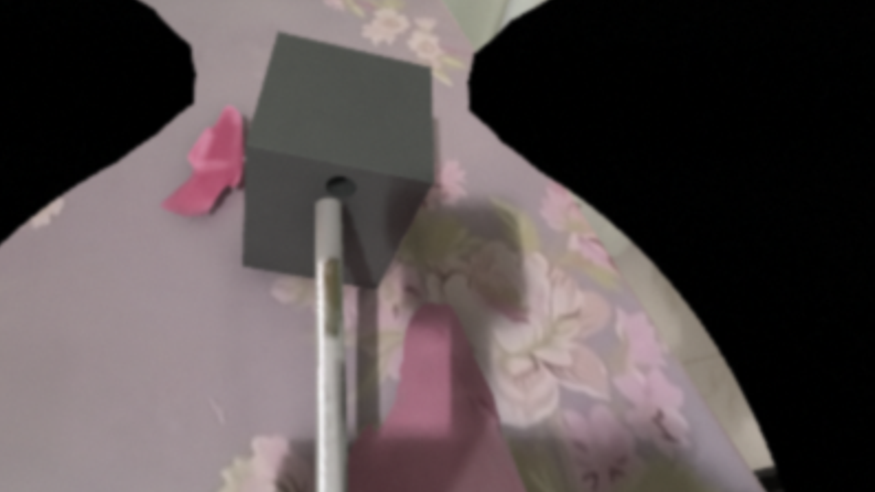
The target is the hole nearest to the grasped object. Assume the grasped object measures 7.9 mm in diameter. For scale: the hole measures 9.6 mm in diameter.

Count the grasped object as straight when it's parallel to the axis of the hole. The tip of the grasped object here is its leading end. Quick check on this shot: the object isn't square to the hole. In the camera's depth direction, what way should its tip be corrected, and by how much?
Away from the camera, 11°
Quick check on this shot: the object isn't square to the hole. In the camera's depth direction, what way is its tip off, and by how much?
Toward the camera, 11°
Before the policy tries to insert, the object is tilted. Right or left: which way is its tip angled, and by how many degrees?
Left, 7 degrees
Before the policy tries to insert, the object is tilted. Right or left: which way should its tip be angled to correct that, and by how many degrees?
Right, 7 degrees
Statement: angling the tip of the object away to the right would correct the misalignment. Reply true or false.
true
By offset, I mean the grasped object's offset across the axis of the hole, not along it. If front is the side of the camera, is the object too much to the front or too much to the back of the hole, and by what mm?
Too much to the back, 2 mm.
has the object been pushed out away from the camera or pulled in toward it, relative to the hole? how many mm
pushed out away from the camera, 2 mm
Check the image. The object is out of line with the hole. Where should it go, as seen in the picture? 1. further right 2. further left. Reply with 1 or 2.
1
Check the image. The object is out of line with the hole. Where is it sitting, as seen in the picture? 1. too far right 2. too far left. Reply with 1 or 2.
2
